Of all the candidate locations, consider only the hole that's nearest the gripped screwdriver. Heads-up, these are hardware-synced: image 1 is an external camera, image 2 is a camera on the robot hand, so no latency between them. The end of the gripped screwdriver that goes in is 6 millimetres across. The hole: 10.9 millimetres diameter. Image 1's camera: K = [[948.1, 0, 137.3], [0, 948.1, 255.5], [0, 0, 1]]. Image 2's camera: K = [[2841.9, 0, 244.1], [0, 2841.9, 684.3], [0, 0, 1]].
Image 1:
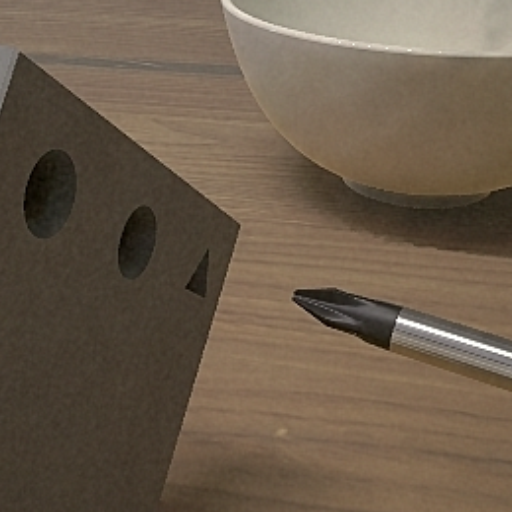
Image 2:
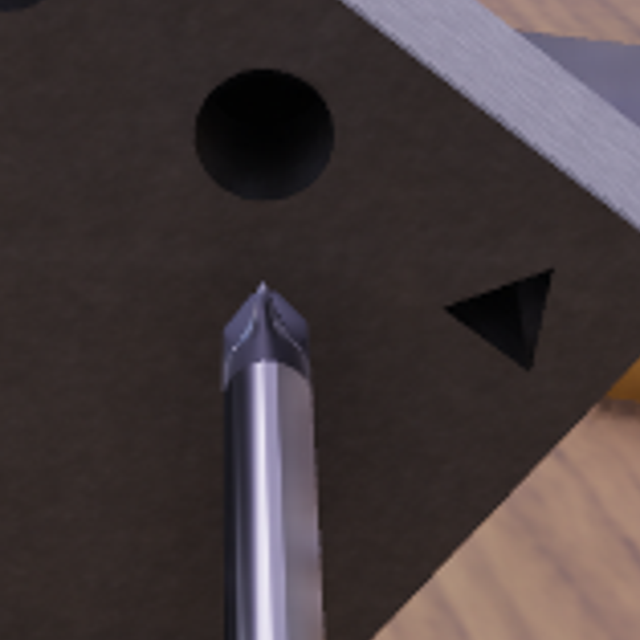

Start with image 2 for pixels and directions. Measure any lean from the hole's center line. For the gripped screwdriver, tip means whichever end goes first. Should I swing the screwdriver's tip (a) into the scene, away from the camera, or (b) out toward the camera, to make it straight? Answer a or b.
a
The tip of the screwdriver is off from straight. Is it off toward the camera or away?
toward
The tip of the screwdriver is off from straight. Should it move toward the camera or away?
away
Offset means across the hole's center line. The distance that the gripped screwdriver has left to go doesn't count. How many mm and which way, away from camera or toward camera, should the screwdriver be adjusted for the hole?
2.3 mm toward the camera.
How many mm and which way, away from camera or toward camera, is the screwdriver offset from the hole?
2.3 mm away from the camera.
